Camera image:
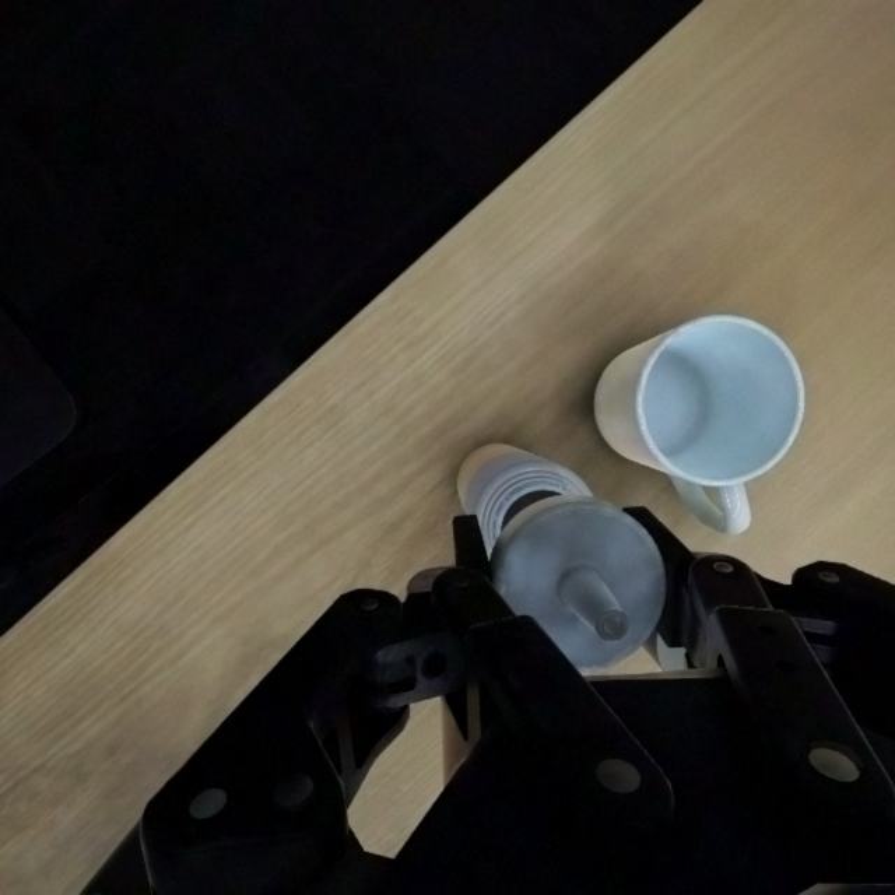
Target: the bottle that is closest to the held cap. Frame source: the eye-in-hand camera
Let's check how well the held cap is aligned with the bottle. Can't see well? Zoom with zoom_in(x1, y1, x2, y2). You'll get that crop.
zoom_in(400, 420, 690, 710)
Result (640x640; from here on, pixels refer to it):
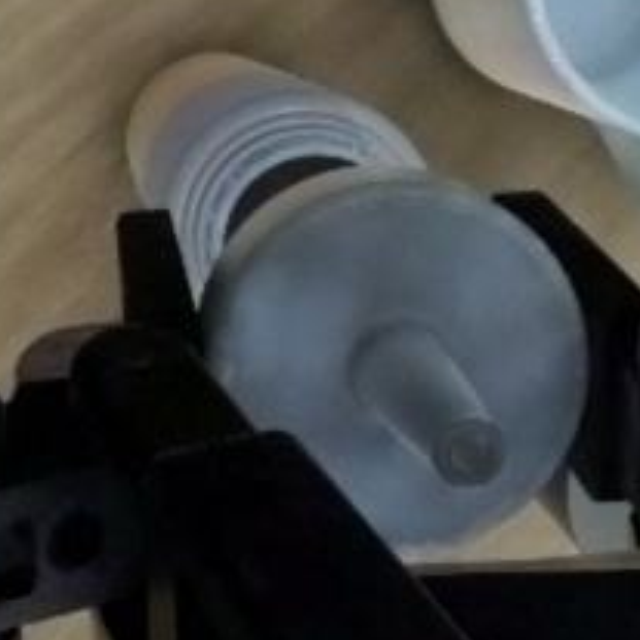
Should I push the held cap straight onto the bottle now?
Not yet. Move the held cap 6.1 mm right and 2.7 mm down in the image. Then guide it straight on.
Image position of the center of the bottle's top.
[316, 247]
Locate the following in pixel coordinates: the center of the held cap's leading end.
[375, 343]
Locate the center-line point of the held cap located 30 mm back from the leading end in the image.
[458, 437]
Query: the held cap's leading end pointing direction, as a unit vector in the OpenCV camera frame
[-0.03, -0.06, 1.00]
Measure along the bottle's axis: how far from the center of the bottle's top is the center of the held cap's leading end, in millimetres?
65.7 mm
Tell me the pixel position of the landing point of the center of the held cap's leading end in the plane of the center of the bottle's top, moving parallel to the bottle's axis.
[279, 231]
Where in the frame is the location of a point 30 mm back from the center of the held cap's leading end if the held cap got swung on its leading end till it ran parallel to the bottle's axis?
[456, 437]
